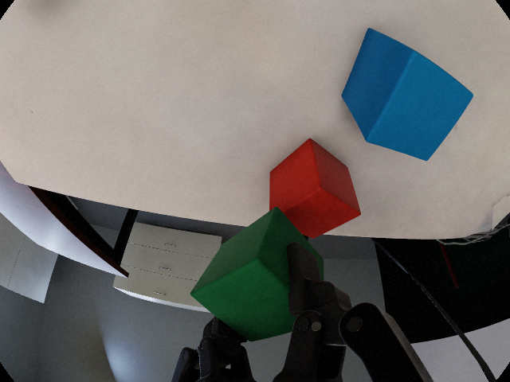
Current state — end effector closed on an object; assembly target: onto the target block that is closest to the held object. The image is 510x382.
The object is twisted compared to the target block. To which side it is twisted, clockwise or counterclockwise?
Clockwise
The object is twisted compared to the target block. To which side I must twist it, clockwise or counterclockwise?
Counterclockwise
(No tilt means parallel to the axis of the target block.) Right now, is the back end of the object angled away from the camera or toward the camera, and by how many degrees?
Toward the camera, 32 degrees
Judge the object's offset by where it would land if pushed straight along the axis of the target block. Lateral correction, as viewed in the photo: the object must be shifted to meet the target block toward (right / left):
Right
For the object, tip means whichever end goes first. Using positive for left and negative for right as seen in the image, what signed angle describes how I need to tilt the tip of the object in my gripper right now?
6°
